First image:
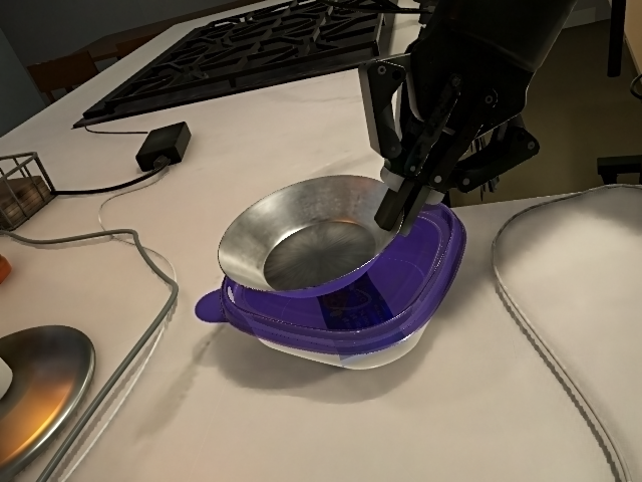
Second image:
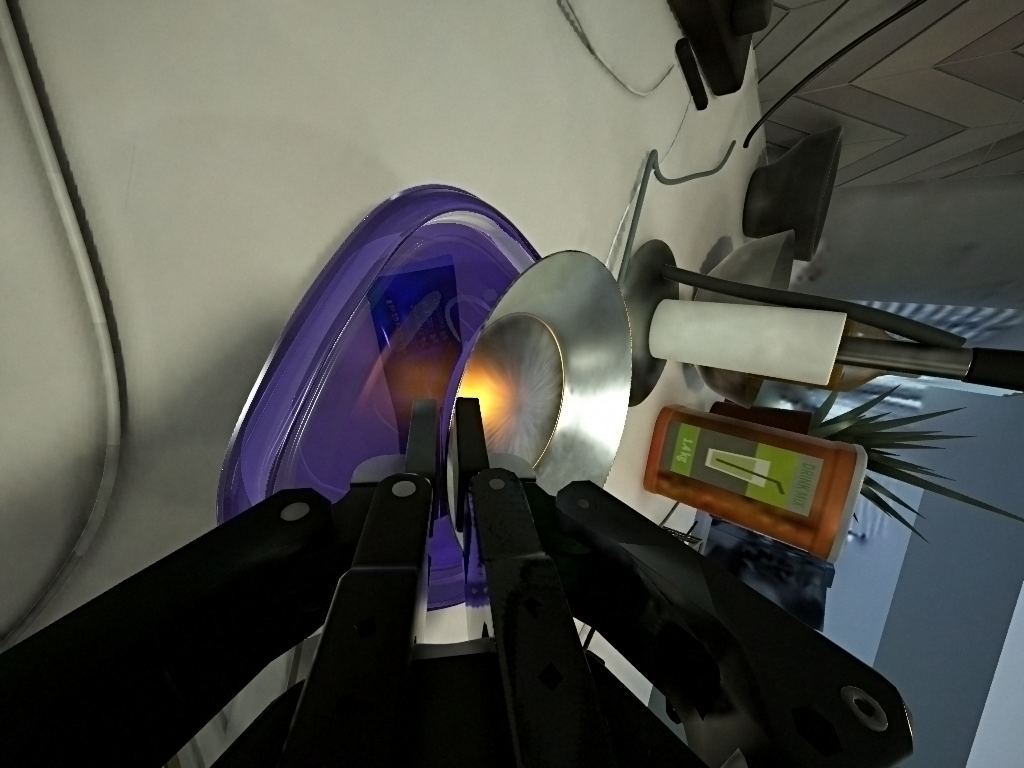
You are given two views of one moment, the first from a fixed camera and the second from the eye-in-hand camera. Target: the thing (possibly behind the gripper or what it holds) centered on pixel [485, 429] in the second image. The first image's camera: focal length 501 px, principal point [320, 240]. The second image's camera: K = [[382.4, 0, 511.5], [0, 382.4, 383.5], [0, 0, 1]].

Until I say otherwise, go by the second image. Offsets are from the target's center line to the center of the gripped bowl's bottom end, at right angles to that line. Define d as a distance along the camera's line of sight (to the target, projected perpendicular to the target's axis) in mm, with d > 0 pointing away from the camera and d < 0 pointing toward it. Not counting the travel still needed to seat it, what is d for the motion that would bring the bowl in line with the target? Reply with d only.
-10.3

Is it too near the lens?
No

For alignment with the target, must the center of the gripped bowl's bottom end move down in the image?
Yes

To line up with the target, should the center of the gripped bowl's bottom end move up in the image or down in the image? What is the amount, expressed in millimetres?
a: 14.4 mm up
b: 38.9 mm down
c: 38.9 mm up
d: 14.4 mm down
d

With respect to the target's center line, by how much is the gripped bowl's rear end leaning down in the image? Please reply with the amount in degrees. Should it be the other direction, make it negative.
-1.5

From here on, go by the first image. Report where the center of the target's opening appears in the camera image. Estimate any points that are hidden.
[339, 247]

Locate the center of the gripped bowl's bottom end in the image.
[319, 256]

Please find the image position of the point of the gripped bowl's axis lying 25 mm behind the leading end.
[309, 229]

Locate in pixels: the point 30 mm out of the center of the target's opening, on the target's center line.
[329, 214]

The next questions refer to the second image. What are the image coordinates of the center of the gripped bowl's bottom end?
[513, 404]

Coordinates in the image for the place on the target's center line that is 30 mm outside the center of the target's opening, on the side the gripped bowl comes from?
[540, 450]

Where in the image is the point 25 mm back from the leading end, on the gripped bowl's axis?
[559, 417]

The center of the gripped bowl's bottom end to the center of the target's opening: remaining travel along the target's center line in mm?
2.8 mm

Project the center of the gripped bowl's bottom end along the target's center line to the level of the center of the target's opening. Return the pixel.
[509, 403]

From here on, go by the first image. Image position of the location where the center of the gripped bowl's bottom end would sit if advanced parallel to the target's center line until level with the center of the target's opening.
[319, 259]
